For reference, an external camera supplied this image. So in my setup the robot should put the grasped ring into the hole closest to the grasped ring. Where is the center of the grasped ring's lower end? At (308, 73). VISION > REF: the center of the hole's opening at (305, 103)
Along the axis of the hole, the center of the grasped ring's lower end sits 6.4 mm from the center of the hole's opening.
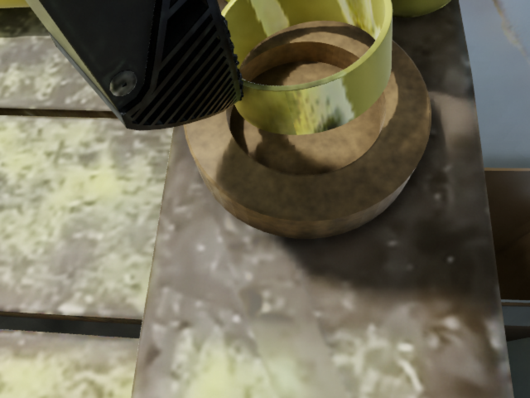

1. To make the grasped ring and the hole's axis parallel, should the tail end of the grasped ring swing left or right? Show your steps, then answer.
Lower end at (308, 73)
20 mm back along its center line: (298, 21)
If it were straight, that would be at (311, 27)
The difference has a component of 13.6 px left
At about 3.55 px/mm, that's 13.6 / 3.55 = 3.8 mm
Its tail end leans asin(3.8 / 20) = 11° that way, so its lower end points right
Answer: right
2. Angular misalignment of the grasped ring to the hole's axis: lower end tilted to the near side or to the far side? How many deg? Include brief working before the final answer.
Lower end at (308, 73)
20 mm back along its center line: (298, 21)
If it were straight, that would be at (311, 27)
The difference has a component of 6.2 px to the far side
At about 2.75 px/mm, that's 6.2 / 2.75 = 2.3 mm
Its tail end leans asin(2.3 / 20) = 7° that way, so its lower end points to the near side
Answer: 7 deg to the near side
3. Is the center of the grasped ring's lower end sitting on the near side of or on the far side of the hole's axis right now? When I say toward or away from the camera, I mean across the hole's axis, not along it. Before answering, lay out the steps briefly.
Lower end at (308, 73), hole at (305, 103)
Gap along the axis ≈ 6.4 mm
Pushed straight in, it lands at (307, 85)
Its miss has a component of 18.7 px to the far side
Scale that way ≈ 2.51 px/mm
Offset = 18.7 / 2.51 = 7.5 mm
Answer: far side
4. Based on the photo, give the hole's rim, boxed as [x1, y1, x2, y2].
[226, 41, 386, 175]
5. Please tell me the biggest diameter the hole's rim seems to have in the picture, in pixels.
160
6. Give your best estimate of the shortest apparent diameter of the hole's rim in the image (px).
133
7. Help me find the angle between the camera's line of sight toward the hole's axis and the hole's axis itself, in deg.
35
